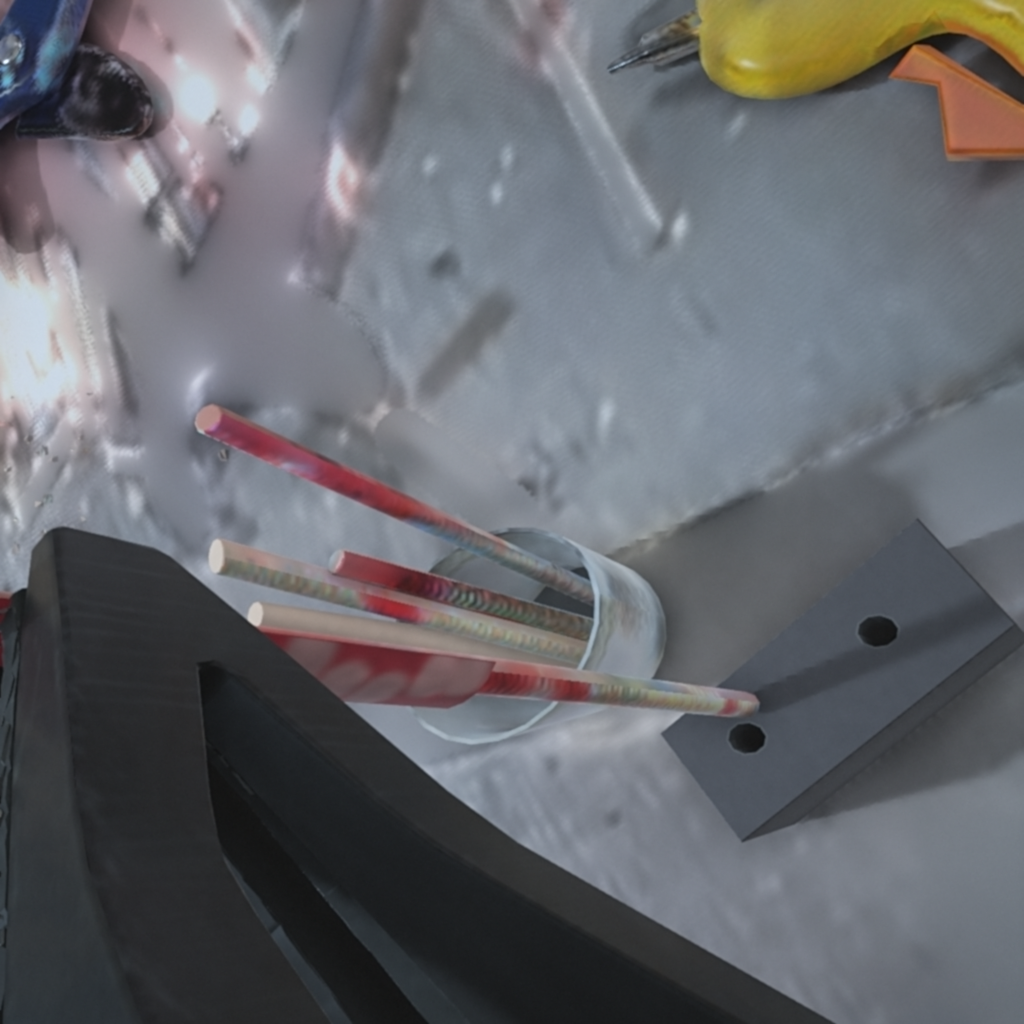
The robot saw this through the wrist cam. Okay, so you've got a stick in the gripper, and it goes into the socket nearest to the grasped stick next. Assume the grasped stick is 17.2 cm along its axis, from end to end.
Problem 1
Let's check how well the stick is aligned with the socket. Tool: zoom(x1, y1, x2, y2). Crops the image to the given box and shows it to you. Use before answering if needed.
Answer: zoom(650, 630, 790, 770)
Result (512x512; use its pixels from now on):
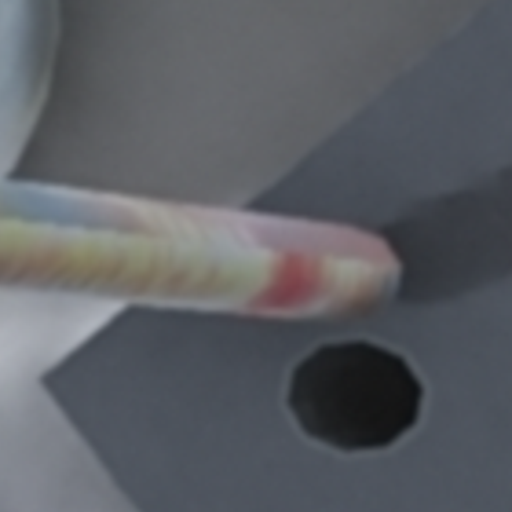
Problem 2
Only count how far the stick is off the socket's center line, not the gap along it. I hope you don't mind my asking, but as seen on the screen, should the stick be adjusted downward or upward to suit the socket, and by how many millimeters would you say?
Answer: Downward, 5.7 mm
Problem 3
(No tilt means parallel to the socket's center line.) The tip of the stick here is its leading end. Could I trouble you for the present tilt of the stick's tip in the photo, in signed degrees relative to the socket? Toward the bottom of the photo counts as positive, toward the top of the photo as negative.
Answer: +2°
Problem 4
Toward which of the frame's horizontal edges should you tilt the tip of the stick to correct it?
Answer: Toward the top edge
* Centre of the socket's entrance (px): (354, 395)
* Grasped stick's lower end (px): (348, 274)
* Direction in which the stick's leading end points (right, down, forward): [0.53, 0.17, 0.83]
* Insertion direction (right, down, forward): [0.43, 0.15, 0.89]
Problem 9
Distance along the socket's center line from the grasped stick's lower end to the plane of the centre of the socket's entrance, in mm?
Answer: Hard to tell when looking along the axis: roughly 0 to 22 mm. A look from the side would help.
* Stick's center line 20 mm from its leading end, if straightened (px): (231, 269)
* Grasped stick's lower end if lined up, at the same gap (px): (339, 396)
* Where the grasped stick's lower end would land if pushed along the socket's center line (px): (363, 275)
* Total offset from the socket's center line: 5.8 mm
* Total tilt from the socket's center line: 7°
